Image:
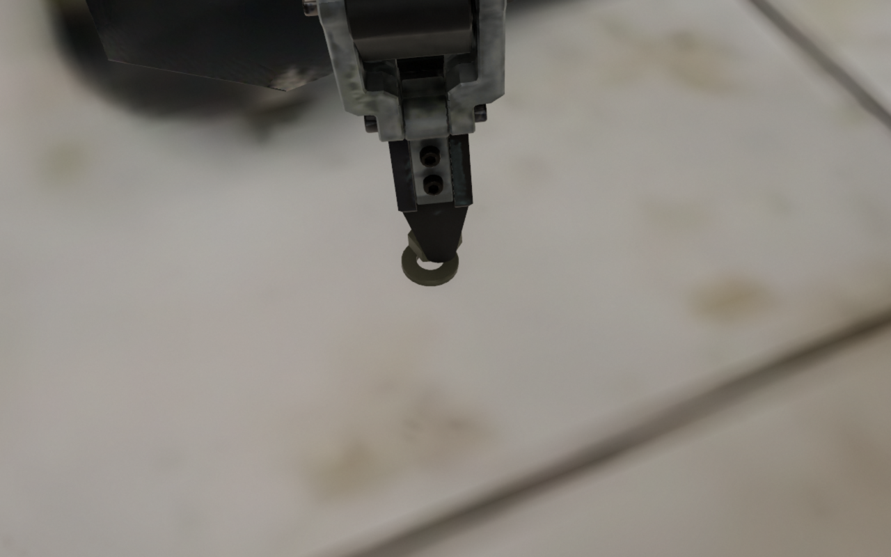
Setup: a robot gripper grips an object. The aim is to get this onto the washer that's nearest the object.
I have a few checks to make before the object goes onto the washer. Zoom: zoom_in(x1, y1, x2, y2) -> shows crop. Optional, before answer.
zoom_in(350, 190, 480, 320)
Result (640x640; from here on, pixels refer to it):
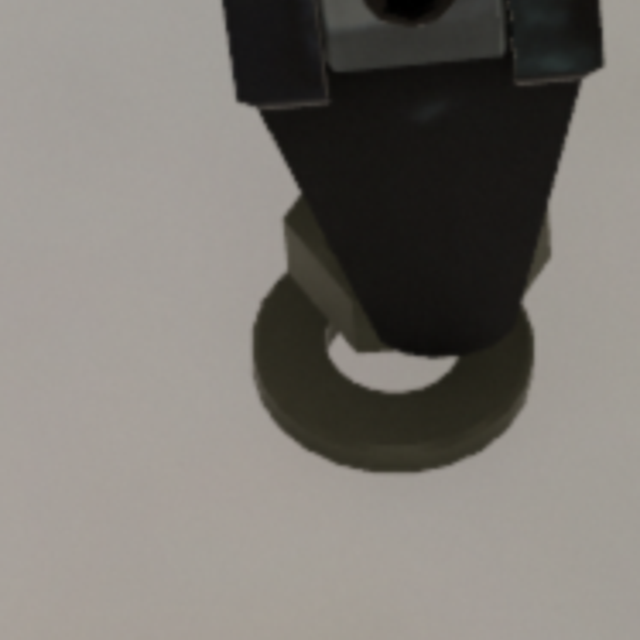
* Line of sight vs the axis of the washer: 39 degrees
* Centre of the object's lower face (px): (420, 273)
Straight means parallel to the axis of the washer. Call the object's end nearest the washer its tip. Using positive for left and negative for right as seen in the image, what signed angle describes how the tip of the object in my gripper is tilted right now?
-5°
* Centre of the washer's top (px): (393, 339)
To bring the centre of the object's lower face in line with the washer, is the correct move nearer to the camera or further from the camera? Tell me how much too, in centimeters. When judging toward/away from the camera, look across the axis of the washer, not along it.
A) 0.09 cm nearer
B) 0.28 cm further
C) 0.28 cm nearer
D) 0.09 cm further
C
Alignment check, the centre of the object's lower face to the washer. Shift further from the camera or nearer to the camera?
Nearer
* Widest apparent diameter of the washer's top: 283 px
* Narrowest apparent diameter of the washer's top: 218 px
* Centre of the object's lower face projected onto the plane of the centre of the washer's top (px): (418, 305)
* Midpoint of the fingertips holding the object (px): (444, 273)
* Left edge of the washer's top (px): (251, 333)
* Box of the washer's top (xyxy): [252, 231, 534, 450]
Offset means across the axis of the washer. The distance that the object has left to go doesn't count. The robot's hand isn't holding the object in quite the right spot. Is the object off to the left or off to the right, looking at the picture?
It's off to the right.
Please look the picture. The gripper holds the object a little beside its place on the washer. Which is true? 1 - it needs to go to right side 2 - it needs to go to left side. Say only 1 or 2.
2
